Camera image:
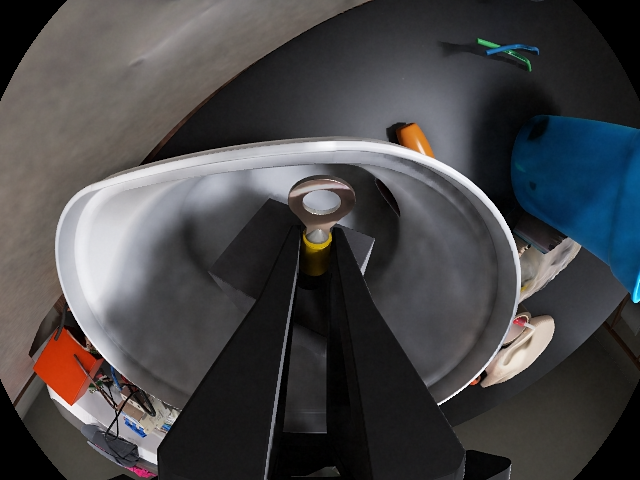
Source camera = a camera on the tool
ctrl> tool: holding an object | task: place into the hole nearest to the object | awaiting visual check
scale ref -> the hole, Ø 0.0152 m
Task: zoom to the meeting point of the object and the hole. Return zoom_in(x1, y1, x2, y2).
zoom_in(240, 180, 410, 350)
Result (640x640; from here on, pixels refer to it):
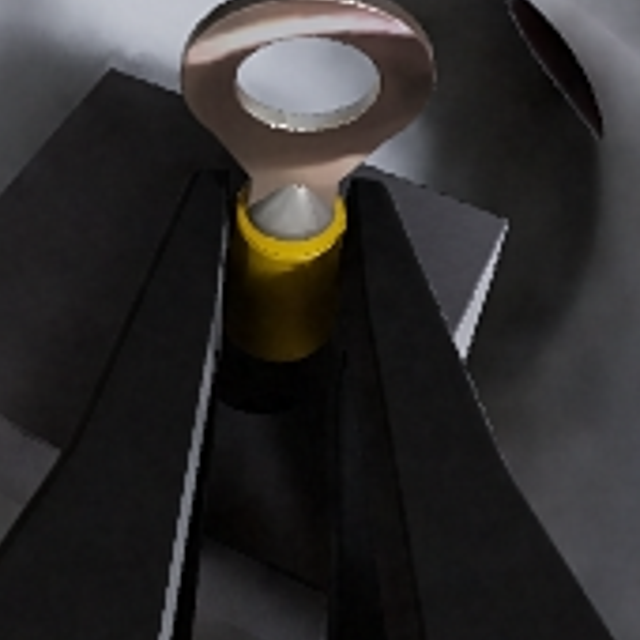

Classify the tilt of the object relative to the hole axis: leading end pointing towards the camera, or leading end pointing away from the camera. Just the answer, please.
Away

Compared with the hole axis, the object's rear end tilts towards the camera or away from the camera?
Towards

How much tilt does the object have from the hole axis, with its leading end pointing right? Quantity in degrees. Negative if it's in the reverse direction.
-4

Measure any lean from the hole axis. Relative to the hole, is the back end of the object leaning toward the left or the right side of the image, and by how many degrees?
Toward the right side, 4 degrees

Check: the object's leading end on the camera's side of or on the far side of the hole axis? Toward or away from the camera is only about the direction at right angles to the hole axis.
Far side

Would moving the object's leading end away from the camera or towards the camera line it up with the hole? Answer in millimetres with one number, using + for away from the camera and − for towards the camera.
-1.3

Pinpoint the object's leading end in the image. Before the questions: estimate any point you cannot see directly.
(278,307)

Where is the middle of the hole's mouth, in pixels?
(264,349)

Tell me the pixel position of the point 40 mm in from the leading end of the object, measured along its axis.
(312,40)

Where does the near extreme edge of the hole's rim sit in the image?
(267,414)

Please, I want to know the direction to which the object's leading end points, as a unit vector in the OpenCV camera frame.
[-0.08, 0.50, 0.86]

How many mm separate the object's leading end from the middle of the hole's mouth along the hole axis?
6.4 mm

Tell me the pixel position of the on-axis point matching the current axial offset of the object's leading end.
(261,319)

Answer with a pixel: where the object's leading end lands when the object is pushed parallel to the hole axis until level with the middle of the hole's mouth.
(279,337)
